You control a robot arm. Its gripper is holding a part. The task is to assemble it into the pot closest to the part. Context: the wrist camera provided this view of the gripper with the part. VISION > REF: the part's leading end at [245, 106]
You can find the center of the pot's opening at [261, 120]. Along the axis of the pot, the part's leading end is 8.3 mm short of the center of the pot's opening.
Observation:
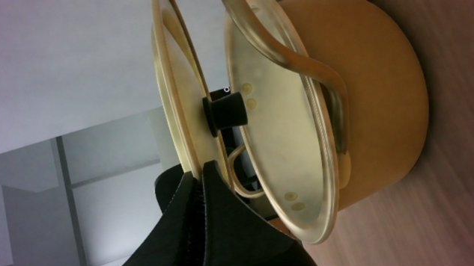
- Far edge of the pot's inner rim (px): [239, 123]
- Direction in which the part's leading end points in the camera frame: [0.96, -0.27, -0.03]
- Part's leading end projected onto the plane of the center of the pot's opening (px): [257, 103]

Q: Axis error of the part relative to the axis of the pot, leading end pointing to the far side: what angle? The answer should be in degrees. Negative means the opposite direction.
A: -11

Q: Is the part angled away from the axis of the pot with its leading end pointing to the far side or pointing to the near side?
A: Near side

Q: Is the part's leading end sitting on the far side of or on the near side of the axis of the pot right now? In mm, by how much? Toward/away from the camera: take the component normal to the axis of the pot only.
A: Hard to tell from this view: probably between 8.0 mm to the near side and 2.0 mm to the far side. I'd look again from closer, or from another side.
